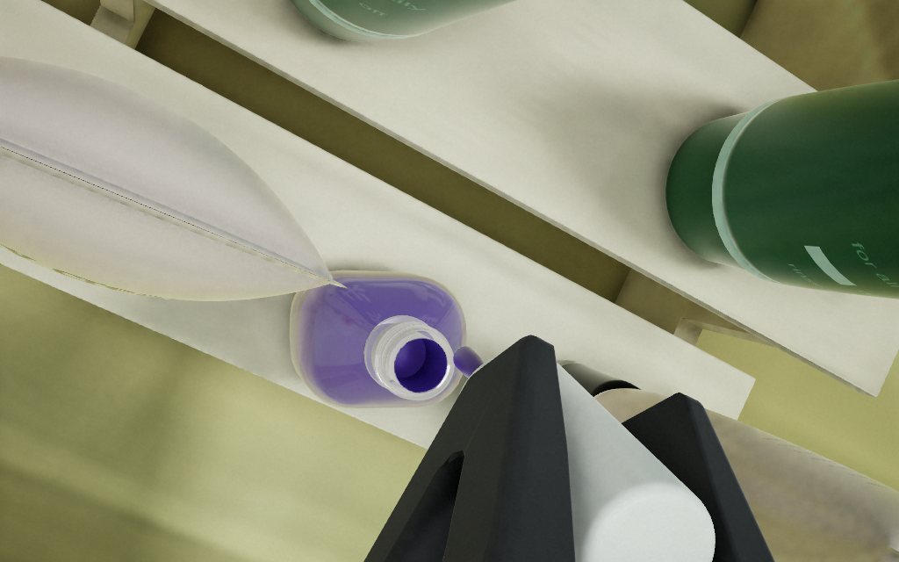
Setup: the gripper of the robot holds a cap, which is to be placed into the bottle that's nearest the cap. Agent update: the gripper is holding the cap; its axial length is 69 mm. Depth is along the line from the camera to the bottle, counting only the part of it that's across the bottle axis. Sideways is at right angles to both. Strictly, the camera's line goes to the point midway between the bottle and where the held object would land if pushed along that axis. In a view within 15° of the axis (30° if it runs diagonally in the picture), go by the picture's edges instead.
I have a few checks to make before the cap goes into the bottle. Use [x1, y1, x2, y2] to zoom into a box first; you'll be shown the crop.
[350, 230, 540, 420]
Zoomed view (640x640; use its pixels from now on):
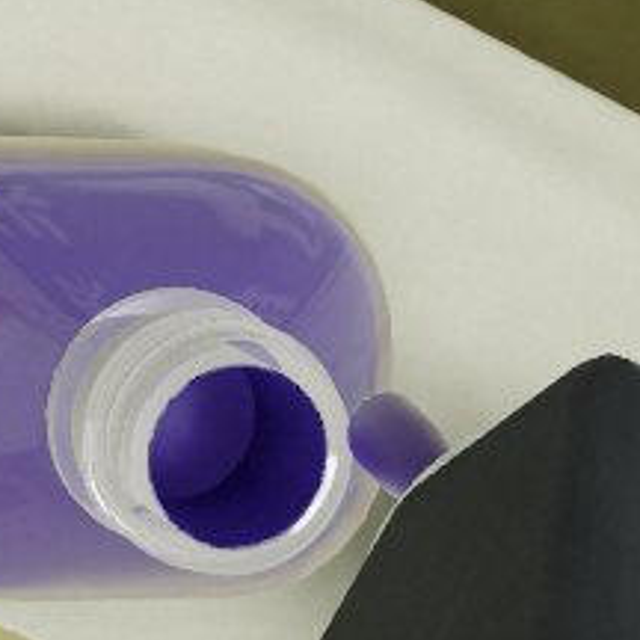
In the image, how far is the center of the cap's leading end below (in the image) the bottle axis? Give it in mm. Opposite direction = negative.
-4.8
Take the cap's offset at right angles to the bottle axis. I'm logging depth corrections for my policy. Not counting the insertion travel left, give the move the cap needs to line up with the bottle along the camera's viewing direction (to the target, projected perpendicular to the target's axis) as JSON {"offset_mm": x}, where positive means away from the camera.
{"offset_mm": -3.2}
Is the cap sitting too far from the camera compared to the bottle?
Yes
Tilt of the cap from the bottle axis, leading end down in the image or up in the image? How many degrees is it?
Up, 7°
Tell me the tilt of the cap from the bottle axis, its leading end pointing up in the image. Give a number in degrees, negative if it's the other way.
7
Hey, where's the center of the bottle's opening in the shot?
(239, 457)
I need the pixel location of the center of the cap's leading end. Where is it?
(379, 423)
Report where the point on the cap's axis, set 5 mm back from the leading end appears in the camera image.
(407, 453)
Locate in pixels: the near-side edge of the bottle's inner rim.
(163, 414)
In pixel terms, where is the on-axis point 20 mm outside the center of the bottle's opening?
(366, 538)
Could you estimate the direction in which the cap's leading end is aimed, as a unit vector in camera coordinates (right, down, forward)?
[-0.25, -0.20, 0.95]
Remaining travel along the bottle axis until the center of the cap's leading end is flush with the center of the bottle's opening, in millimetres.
6.0 mm
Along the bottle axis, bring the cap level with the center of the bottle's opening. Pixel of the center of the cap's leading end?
(341, 403)
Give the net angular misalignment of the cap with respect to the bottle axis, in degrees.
7°
